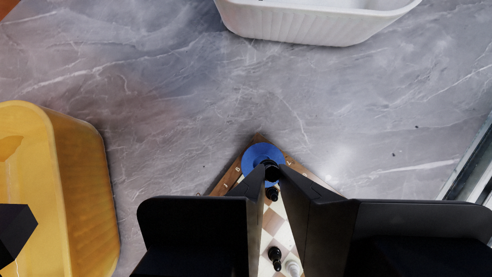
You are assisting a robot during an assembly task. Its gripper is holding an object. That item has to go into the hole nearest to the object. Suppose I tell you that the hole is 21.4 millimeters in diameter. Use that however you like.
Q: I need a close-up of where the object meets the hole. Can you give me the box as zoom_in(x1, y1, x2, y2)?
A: zoom_in(200, 110, 300, 210)
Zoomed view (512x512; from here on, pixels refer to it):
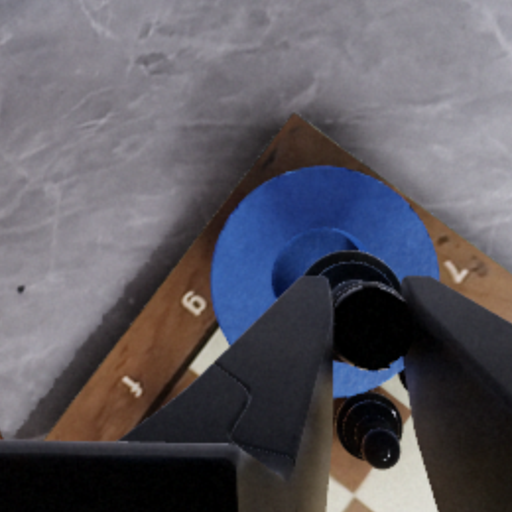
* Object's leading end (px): [348, 305]
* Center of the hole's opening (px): [324, 280]
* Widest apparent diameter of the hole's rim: 108 px
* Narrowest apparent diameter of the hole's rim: 105 px
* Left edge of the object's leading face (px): [293, 304]
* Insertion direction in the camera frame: [0.04, 0.11, 0.99]
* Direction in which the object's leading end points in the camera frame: [0.04, 0.11, 0.99]
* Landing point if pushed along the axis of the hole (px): [334, 291]
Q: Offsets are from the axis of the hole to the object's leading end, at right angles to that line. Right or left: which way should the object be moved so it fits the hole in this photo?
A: left
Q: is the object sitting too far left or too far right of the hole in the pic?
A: too far right
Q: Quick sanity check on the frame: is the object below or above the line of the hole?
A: Below
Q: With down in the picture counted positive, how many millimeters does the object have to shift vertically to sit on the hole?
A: -2 mm
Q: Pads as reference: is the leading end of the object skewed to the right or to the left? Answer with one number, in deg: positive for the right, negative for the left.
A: -2
